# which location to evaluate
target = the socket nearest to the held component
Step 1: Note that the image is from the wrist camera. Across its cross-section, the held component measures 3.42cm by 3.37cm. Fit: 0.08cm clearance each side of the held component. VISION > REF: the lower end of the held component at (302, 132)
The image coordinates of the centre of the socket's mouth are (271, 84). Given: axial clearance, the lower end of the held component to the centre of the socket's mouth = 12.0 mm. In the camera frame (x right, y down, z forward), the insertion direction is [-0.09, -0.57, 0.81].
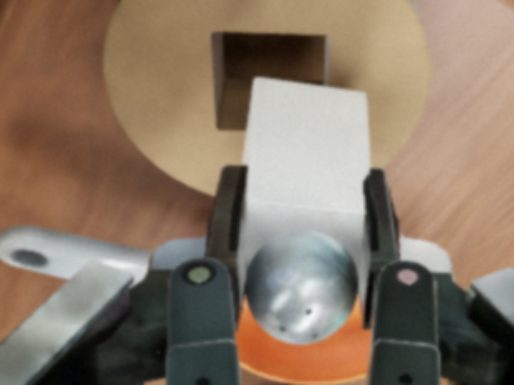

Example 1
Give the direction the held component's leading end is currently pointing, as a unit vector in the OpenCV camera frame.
[-0.09, -0.51, 0.86]

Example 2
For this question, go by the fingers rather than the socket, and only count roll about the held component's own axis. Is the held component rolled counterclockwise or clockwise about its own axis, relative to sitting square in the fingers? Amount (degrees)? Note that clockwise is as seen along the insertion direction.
Clockwise, 6.7°

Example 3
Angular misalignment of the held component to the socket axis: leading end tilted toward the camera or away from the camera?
Away

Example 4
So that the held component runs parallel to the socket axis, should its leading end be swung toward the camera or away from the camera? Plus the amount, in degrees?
Toward, 4.4°

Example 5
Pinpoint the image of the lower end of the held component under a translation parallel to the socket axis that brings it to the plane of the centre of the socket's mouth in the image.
(302, 110)

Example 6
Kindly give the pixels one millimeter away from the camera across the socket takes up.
2.7

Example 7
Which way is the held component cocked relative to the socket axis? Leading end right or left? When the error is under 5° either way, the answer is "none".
none

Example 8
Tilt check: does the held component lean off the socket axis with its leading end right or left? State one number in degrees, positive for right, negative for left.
0.3

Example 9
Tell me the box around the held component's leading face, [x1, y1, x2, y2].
[240, 75, 367, 183]

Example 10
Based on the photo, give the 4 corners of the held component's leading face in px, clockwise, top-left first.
(254, 75), (367, 91), (346, 183), (240, 171)

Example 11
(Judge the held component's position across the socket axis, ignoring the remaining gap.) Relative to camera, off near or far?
Far

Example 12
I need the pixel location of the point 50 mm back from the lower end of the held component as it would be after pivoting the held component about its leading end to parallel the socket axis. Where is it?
(302, 248)

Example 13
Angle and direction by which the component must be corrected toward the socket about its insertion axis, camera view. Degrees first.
7.5° counterclockwise

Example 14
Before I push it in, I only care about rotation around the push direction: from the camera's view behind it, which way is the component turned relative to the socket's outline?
Clockwise

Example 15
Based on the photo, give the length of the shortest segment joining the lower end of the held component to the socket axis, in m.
0.0135 m
